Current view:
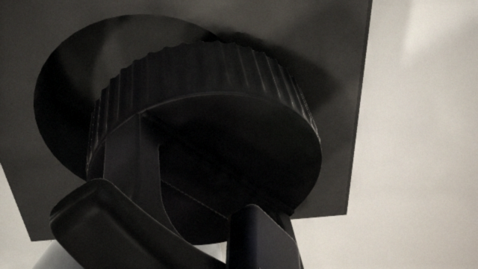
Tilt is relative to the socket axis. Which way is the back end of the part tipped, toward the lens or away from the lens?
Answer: Away from the lens

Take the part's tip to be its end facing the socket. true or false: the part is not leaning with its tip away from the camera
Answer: true

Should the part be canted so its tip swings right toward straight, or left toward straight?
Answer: Right

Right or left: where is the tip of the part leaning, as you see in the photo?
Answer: left

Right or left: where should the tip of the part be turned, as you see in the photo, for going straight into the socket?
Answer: right

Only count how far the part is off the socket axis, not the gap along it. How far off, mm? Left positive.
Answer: -16 mm
